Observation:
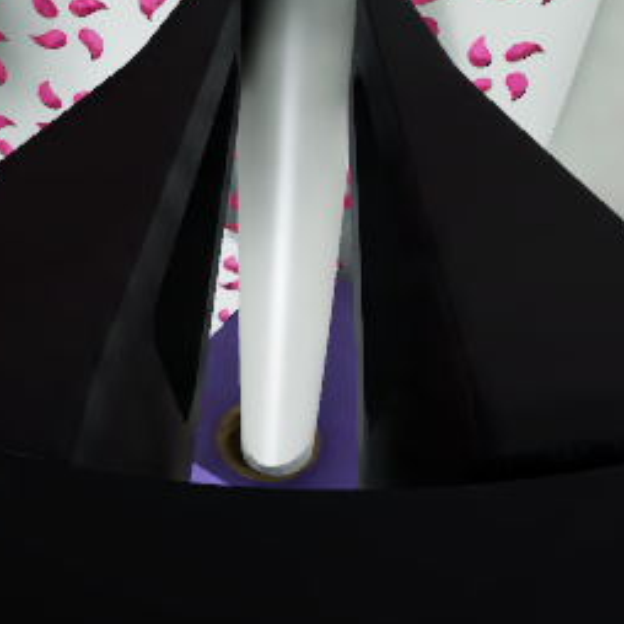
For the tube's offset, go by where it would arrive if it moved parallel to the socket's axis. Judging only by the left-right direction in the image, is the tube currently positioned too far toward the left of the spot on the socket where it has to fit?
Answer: No

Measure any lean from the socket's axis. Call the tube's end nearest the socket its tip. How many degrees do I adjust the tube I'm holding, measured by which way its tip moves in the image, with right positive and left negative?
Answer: -5°

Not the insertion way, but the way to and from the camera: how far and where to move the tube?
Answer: 2.6 mm farther from the camera

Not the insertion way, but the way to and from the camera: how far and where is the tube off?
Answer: 2.6 mm too close to the camera

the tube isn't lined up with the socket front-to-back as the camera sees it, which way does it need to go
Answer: back, away from the camera
